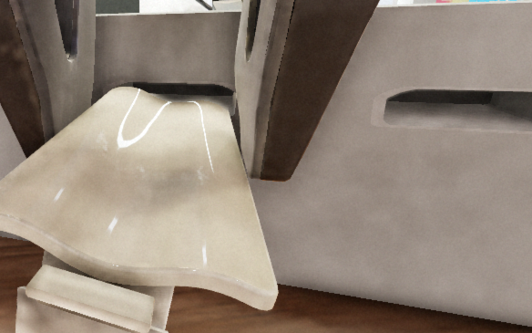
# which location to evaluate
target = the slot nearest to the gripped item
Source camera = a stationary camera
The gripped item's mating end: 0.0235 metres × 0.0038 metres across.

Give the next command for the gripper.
Tilt the gripped item's tail end 4° to the left, pivoting on its leading end. Turn it 10° anticlockwise, as seen from its tail end. Then push it straight in.

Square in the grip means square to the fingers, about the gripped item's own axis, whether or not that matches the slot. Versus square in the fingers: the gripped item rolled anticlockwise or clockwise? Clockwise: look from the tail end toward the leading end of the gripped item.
clockwise

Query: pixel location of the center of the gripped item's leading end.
[168, 101]

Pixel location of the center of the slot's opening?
[170, 98]

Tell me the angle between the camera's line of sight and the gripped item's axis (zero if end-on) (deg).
13

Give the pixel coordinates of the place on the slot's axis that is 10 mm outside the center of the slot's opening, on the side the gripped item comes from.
[163, 109]

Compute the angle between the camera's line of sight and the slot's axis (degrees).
14

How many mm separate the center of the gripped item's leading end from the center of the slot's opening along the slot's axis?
Unclear from nearly end-on: roughly 0 to 7 mm. A side view would help.

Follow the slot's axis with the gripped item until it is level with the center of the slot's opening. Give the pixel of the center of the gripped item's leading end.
[170, 98]

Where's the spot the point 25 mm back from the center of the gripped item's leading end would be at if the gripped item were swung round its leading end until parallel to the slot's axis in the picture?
[144, 136]
